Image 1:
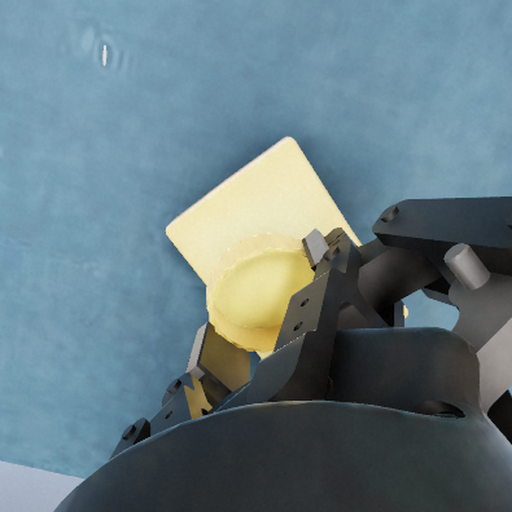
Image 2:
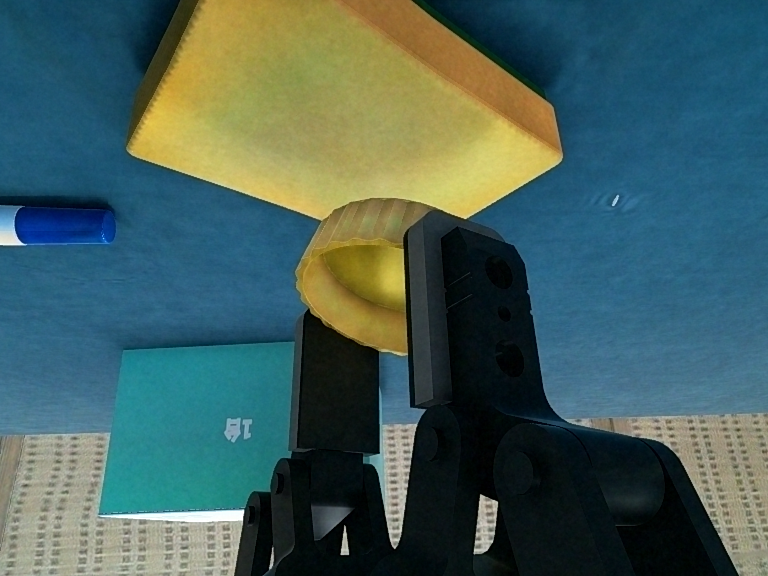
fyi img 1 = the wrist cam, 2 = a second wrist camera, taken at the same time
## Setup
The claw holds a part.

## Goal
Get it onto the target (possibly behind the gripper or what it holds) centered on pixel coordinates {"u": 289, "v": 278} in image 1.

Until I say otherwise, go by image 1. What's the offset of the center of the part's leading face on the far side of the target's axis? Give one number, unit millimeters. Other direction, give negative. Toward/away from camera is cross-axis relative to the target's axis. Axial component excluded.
-8
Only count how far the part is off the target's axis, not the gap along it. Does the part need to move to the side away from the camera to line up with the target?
Yes
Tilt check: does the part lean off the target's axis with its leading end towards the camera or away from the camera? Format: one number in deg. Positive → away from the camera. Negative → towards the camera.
-16
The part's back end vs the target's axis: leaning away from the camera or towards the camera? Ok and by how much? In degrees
Away, 16°
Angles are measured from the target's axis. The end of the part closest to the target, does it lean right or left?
It leans left.
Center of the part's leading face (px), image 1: (265, 283)
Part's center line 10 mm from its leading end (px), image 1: (270, 298)
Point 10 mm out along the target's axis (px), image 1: (290, 285)
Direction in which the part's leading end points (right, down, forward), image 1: [-0.22, -0.58, 0.79]
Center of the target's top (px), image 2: (353, 153)
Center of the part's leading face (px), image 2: (404, 259)
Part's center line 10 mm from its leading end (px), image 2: (395, 291)
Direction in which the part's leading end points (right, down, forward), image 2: [0.23, -0.79, 0.56]
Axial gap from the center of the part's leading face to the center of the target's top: 30 mm
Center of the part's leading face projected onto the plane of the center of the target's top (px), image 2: (399, 161)
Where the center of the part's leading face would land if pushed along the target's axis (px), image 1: (265, 263)
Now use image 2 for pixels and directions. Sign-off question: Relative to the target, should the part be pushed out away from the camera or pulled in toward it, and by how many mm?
In toward the camera, 4 mm
